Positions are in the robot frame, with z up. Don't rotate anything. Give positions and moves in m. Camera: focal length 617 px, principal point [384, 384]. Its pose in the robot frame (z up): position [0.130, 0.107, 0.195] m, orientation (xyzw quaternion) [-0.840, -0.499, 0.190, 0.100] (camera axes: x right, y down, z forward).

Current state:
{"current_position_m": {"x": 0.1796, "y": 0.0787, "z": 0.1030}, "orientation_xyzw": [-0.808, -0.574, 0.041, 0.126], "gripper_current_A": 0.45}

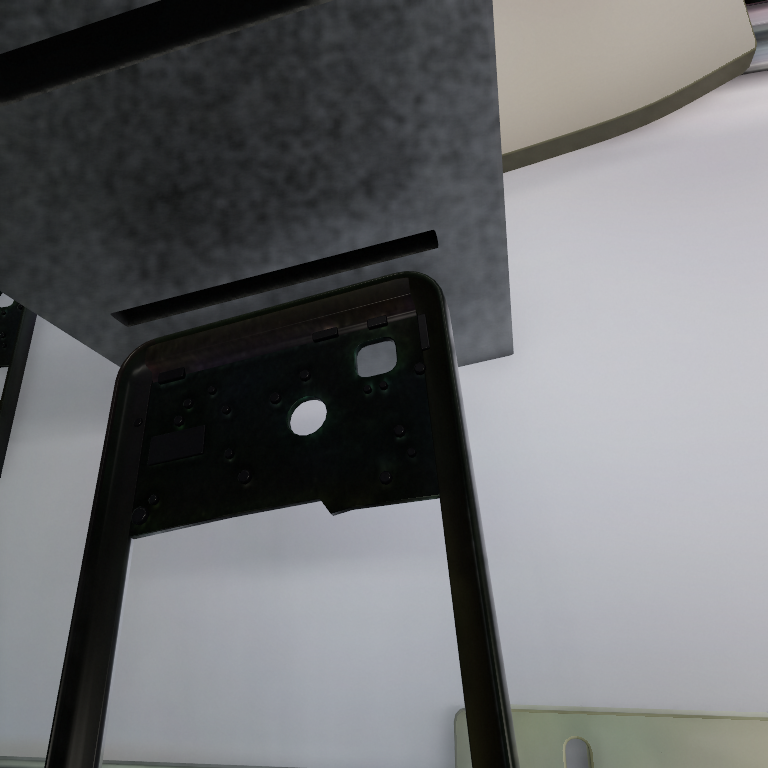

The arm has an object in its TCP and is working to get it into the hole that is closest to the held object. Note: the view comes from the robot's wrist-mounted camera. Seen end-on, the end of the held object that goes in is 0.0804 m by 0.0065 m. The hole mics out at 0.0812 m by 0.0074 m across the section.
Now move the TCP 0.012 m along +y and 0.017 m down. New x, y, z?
{"x": 0.1796, "y": 0.0907, "z": 0.0860}

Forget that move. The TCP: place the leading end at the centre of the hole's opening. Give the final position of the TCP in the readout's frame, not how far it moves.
{"x": 0.1709, "y": 0.0813, "z": 0.1030}
